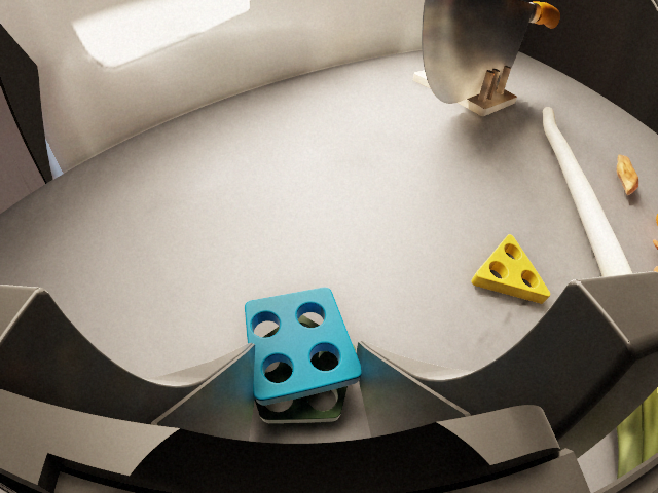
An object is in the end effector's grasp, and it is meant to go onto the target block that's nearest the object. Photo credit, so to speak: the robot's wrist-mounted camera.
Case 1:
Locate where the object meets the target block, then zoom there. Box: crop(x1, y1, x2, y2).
crop(170, 230, 390, 450)
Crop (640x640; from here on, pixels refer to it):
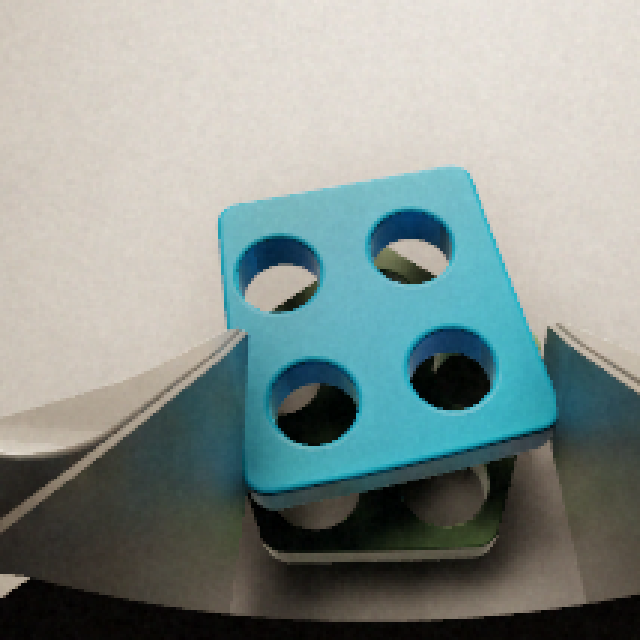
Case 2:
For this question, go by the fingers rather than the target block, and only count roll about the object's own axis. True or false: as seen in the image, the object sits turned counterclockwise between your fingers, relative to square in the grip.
True
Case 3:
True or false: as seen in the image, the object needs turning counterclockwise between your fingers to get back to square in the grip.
False
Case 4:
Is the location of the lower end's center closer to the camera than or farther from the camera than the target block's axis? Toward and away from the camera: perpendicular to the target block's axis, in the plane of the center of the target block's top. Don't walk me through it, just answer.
farther
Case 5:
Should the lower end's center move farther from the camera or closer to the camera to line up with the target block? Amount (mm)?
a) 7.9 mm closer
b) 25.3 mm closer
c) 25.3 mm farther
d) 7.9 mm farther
a
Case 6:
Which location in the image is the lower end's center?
(371, 339)
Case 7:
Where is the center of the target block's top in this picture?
(376, 402)
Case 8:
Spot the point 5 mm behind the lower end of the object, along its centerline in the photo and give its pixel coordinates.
(370, 325)
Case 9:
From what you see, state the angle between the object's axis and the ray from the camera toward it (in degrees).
24.0°
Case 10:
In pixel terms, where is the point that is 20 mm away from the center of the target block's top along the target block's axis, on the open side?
(374, 351)
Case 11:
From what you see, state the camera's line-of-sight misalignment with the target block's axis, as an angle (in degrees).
19.7°
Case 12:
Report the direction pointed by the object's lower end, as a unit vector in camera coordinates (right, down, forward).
[-0.05, 0.66, 0.75]
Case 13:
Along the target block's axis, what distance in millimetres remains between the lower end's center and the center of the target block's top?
5.6 mm
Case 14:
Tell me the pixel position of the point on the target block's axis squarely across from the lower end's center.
(376, 389)
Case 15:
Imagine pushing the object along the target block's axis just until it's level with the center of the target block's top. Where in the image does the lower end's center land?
(371, 354)
